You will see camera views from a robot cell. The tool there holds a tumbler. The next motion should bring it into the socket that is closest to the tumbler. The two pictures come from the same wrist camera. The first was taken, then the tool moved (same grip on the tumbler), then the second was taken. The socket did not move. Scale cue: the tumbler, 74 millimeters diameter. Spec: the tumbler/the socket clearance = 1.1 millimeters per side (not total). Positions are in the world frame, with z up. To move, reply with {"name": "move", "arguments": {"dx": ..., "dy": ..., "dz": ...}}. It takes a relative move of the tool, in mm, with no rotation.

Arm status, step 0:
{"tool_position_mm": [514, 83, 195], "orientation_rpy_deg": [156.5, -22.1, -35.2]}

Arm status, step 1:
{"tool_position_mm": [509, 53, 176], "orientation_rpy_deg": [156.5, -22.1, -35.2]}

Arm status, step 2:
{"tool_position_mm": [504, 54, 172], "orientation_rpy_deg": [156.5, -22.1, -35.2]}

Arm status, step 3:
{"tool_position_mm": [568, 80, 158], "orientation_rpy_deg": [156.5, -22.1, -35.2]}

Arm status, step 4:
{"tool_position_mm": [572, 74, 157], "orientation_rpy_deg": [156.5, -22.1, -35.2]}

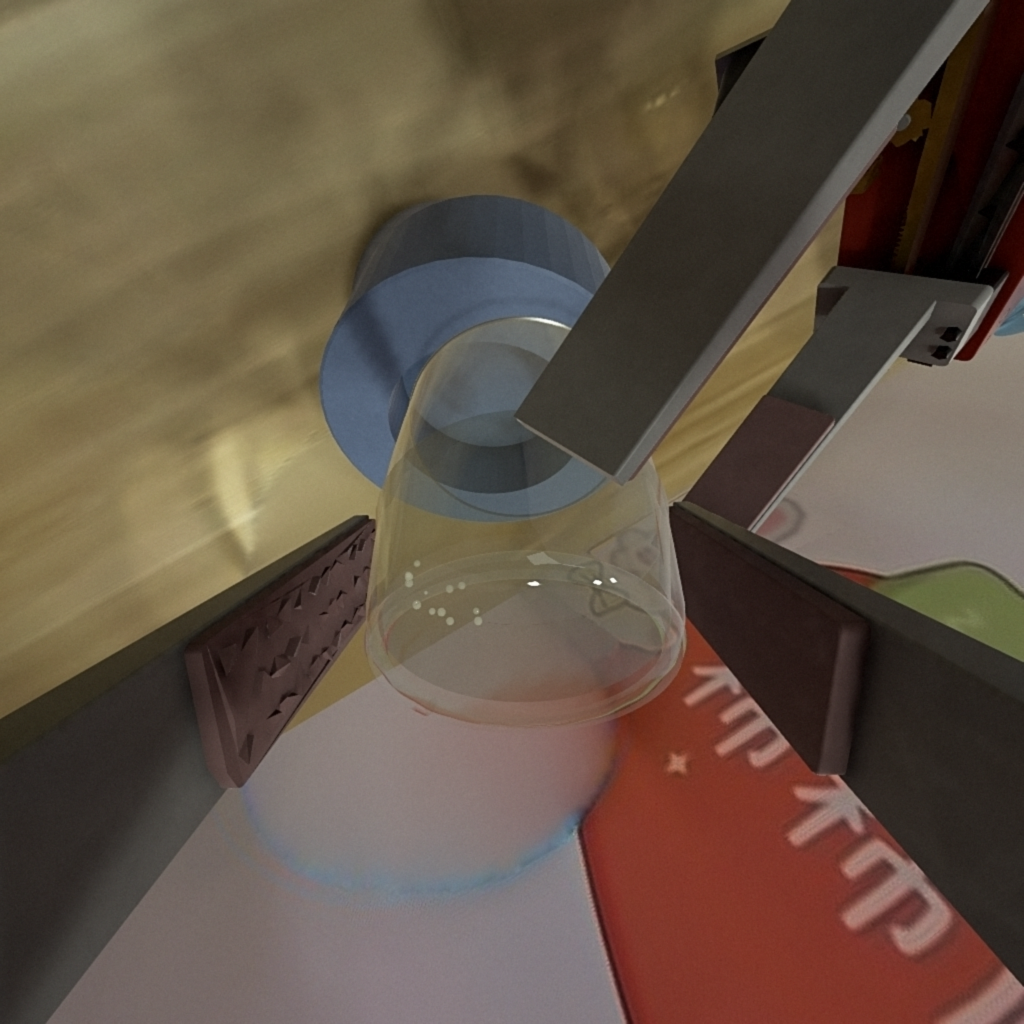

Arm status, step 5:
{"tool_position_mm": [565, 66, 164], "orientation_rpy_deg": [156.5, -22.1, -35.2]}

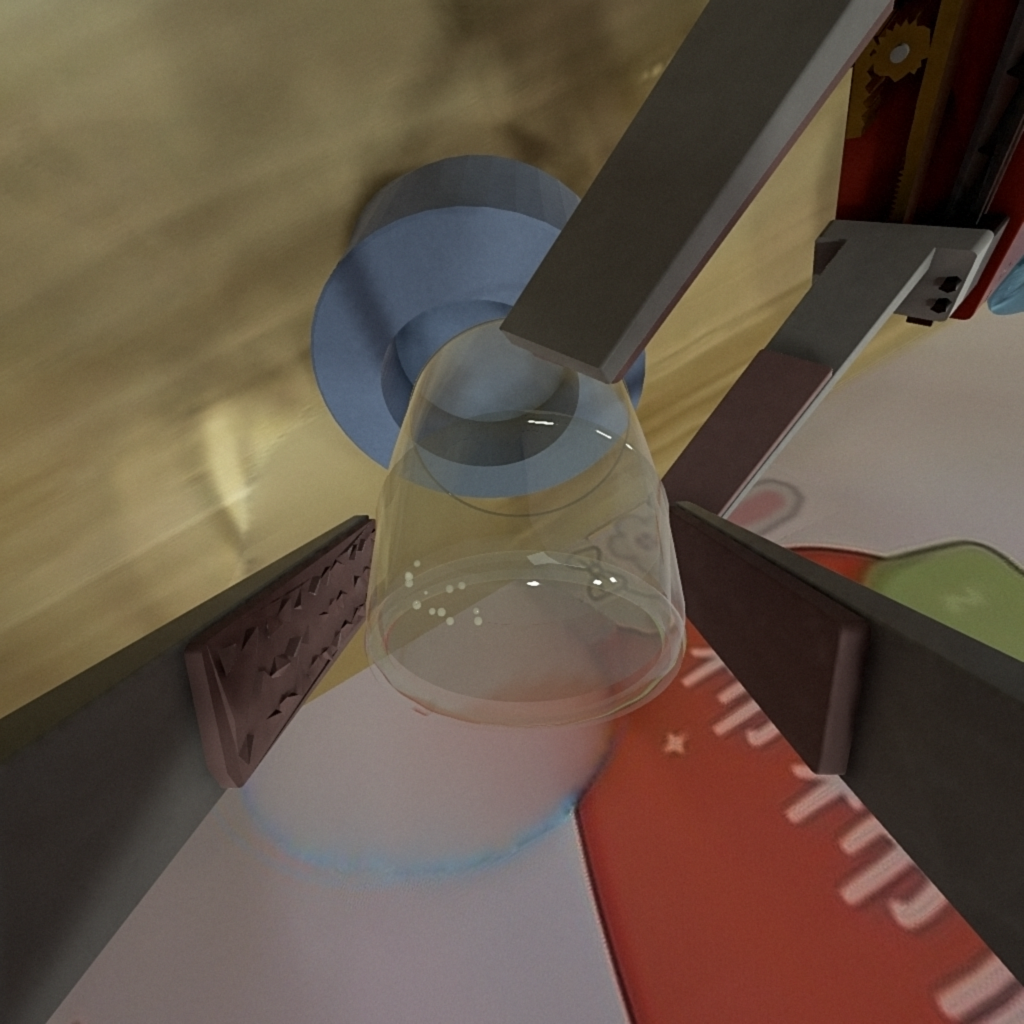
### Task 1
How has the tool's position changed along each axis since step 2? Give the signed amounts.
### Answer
[61, 12, -8]

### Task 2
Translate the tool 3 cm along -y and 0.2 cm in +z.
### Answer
{"name": "move", "arguments": {"dx": 0, "dy": -30, "dz": 2}}
